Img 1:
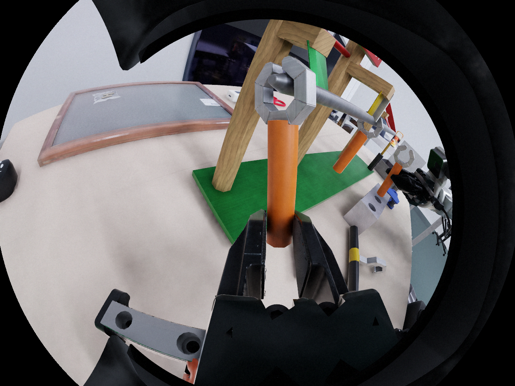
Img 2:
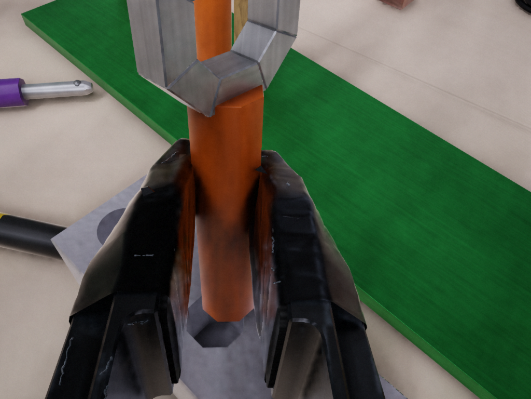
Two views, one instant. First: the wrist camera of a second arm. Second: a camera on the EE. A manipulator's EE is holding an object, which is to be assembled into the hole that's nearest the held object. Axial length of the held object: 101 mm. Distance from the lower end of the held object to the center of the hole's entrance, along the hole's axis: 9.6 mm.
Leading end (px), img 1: (380, 194)
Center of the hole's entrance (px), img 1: (377, 199)
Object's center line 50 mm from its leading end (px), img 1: (394, 172)
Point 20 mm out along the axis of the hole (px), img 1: (385, 192)
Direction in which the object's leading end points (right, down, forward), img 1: [-0.14, 0.72, 0.68]
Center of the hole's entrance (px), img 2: (215, 318)
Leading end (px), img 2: (228, 300)
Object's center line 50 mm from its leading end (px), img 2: (226, 165)
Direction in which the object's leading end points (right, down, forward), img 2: [-0.05, 0.76, 0.65]
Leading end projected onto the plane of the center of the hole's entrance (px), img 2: (228, 313)
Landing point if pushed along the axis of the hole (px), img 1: (376, 197)

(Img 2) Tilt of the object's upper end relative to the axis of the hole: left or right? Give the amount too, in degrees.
Right, 1 degree

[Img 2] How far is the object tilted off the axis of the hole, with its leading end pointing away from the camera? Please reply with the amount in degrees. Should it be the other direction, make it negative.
-13

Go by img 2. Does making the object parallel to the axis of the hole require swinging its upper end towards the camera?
Yes

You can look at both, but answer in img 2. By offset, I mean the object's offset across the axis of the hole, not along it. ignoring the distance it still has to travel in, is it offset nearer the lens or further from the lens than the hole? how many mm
further from the lens, 2 mm

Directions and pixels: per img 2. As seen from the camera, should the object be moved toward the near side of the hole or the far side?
near

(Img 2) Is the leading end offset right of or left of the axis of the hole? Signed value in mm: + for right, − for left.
4

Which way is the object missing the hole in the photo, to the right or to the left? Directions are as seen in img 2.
It's missing it to the right.
